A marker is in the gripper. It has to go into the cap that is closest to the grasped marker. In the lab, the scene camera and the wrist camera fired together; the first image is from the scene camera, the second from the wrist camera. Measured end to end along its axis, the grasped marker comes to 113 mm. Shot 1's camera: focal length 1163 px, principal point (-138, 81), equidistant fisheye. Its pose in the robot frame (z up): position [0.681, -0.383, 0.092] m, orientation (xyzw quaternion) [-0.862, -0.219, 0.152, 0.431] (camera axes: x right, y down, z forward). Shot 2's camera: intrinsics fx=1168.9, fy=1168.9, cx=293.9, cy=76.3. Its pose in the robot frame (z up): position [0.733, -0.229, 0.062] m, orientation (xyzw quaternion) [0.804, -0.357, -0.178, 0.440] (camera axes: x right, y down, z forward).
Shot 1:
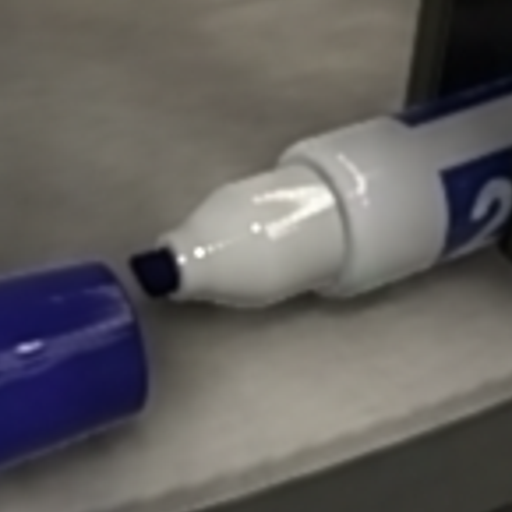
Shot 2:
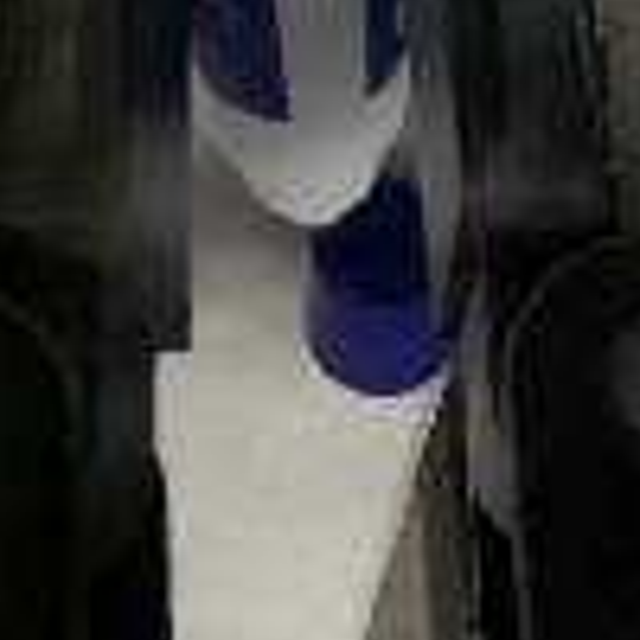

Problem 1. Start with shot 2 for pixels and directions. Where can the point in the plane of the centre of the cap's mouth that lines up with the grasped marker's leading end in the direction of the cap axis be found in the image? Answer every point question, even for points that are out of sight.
(320, 244)

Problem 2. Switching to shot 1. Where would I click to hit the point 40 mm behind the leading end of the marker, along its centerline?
(444, 174)

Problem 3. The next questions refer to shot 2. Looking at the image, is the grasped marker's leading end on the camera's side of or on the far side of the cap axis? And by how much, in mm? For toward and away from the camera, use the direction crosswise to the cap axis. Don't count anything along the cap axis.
camera's side, 0.5 mm

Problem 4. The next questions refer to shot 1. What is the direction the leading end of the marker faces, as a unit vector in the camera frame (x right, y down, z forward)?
[-0.96, 0.22, -0.17]

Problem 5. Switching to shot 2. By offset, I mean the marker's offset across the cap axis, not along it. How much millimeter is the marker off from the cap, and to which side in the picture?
6.5 mm to the left

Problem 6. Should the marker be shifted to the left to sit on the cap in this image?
No

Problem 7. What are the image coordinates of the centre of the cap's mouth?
(383, 239)

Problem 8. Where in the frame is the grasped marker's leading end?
(319, 225)

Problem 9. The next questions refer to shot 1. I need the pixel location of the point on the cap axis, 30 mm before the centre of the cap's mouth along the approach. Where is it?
(374, 254)

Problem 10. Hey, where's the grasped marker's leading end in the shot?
(129, 276)

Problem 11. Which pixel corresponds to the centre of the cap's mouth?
(114, 337)

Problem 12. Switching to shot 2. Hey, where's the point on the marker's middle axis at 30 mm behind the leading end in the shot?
(304, 61)

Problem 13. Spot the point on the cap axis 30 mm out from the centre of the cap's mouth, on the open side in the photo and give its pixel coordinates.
(388, 83)

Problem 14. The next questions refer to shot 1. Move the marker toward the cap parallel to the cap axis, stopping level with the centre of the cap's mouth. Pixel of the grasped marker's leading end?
(87, 289)
